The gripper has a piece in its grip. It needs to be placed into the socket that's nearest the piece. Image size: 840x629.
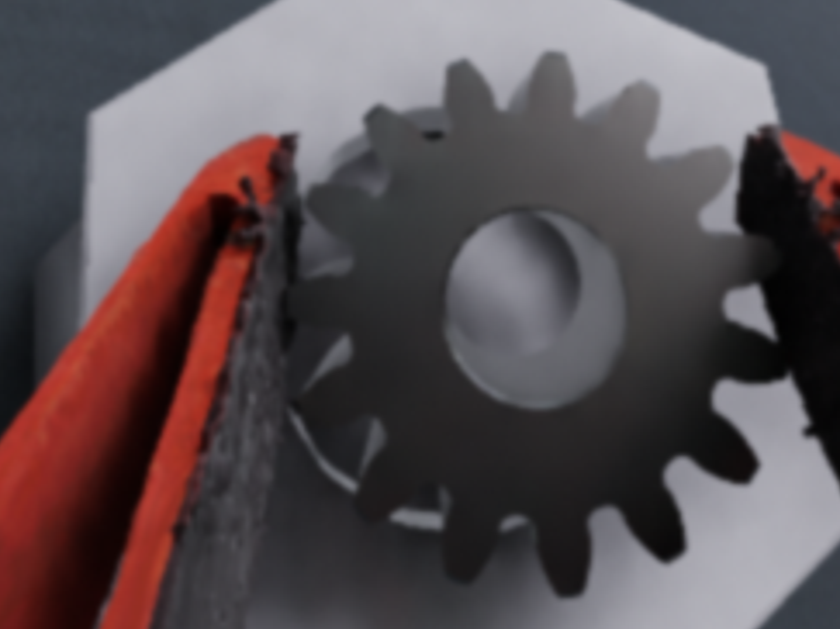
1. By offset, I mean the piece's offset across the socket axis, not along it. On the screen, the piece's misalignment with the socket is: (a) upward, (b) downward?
(a) upward
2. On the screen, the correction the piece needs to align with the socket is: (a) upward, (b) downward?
(b) downward
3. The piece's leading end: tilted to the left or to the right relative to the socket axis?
right
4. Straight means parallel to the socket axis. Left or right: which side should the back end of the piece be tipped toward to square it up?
Right
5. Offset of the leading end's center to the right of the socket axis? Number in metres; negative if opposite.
0.0040
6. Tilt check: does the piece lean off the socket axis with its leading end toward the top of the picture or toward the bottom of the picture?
up
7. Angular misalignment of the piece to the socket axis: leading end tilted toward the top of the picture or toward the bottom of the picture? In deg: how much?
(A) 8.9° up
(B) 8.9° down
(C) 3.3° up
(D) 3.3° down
A
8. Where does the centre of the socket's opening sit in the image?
(466, 300)
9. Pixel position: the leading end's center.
(510, 280)
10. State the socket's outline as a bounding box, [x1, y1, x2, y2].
[264, 105, 660, 533]
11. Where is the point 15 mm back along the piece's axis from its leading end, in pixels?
(523, 293)
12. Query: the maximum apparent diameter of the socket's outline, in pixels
430
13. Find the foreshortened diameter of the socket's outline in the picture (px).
391
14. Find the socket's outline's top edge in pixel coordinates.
(462, 103)
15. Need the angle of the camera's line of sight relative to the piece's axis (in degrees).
6.2
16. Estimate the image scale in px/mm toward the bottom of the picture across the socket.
9.5
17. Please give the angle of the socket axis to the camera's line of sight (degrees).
9.0
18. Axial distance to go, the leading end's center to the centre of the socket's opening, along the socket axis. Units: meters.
Hard to tell from nearly end-on: probably 0.0040 to 0.0170 m. A look from the side would settle it.
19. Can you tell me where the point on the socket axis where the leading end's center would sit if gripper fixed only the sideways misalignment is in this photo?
(474, 296)
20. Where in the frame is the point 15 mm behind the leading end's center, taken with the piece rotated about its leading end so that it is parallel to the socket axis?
(539, 266)
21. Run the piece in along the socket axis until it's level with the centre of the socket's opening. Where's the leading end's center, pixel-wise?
(500, 285)
